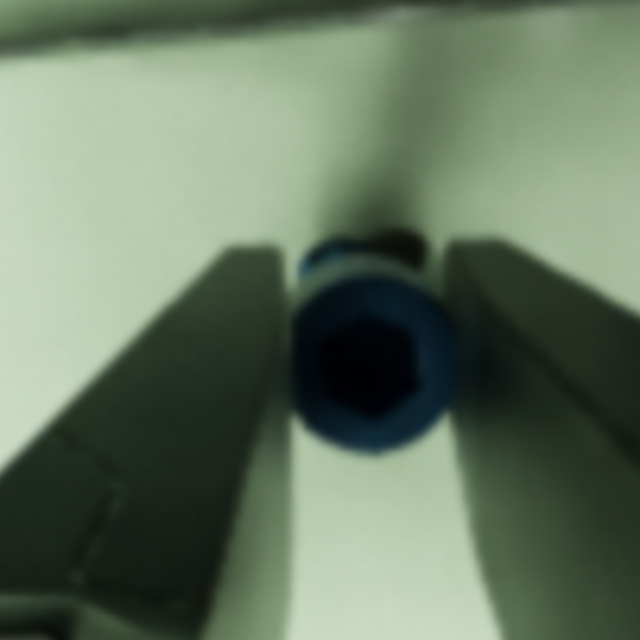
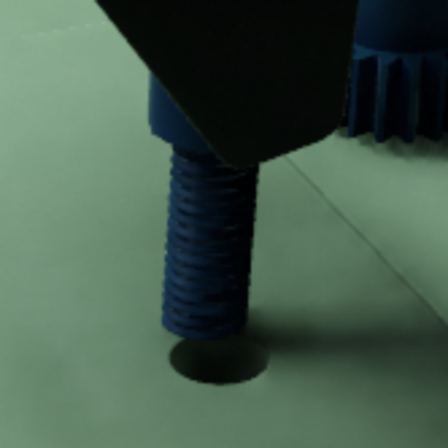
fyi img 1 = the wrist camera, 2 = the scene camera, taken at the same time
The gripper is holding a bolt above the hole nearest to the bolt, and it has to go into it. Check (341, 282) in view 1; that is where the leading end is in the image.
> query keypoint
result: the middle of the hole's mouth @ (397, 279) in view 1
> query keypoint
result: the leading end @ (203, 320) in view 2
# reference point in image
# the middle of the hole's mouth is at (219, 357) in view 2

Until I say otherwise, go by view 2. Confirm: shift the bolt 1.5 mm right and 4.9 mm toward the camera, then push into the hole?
Yes. It's already straight, so go ahead.
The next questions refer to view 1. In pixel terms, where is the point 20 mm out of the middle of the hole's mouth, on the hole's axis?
(425, 342)
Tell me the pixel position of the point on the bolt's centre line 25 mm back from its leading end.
(365, 355)
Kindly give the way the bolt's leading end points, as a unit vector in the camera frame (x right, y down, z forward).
[-0.03, -0.07, 1.00]
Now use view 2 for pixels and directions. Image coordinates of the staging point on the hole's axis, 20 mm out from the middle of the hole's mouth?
(225, 166)
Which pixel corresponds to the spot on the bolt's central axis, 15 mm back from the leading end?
(212, 178)
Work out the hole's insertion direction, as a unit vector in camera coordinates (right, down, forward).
[0.04, 0.84, 0.54]
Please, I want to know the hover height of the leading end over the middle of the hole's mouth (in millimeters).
1.1 mm
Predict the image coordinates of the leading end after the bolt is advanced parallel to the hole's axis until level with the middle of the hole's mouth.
(203, 330)
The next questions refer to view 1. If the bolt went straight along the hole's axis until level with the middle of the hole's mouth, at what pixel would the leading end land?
(340, 279)
